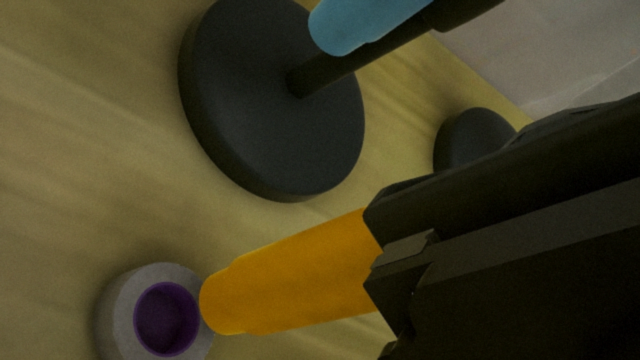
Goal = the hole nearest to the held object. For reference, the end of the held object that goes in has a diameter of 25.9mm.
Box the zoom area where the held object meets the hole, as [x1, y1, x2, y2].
[50, 0, 410, 360]
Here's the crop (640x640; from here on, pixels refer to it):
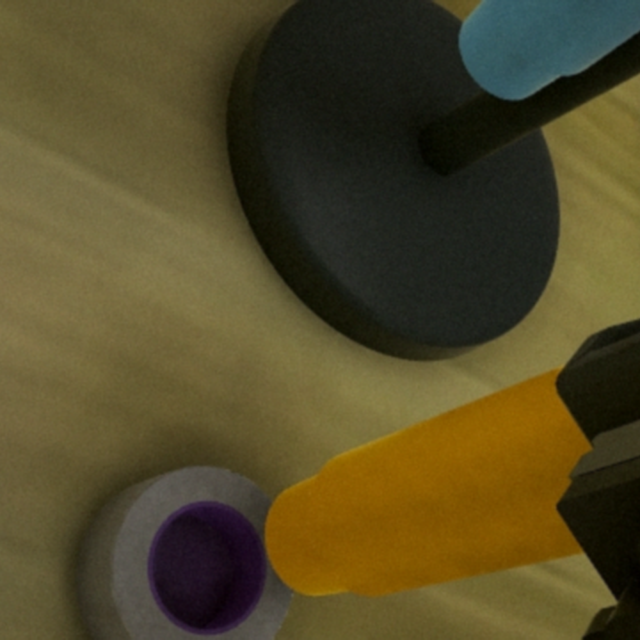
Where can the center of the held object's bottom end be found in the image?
[308, 539]
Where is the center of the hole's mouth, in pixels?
[209, 567]
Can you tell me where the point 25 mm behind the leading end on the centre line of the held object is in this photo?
[384, 516]
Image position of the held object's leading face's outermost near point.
[264, 549]
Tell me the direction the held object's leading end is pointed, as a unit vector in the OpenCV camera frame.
[-0.72, 0.31, 0.63]
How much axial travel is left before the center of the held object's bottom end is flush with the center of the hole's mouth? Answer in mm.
16.7 mm
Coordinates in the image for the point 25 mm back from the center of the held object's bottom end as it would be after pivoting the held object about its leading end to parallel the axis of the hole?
[377, 524]
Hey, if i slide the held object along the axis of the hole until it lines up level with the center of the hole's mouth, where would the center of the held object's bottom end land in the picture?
[267, 549]
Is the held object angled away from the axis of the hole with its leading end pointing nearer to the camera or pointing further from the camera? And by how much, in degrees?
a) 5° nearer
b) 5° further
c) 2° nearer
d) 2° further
a
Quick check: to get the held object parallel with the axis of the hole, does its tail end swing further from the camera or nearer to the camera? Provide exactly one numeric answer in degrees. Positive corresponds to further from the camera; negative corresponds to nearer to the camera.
-5
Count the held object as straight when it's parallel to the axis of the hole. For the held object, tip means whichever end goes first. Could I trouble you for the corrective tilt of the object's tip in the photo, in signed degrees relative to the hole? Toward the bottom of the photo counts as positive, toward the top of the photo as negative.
-3°
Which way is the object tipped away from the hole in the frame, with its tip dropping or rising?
dropping
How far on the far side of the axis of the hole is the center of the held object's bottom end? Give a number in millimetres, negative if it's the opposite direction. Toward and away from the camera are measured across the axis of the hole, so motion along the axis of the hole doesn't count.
15.4
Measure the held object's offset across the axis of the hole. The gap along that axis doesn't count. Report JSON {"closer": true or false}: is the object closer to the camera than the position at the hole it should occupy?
{"closer": false}
